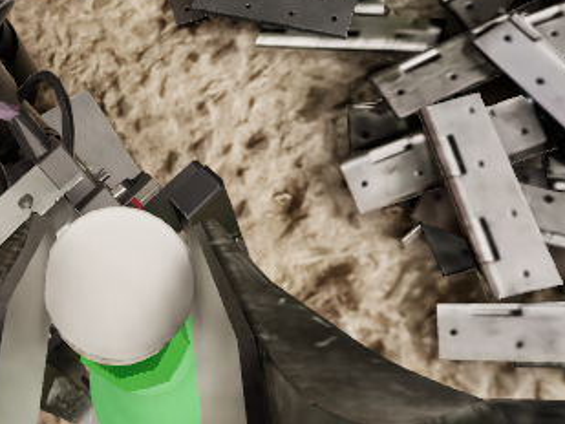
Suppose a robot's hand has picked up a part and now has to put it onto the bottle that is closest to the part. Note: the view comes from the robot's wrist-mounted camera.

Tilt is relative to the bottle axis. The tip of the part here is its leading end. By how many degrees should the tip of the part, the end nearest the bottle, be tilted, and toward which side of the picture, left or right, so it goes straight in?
16° to the right
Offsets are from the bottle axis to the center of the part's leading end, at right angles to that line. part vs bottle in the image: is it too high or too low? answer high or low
high
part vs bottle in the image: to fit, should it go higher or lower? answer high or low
low
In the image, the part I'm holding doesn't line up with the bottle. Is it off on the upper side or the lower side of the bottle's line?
upper
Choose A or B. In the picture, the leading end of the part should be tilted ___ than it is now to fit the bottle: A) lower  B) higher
A
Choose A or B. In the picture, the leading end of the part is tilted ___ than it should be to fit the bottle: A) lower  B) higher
B
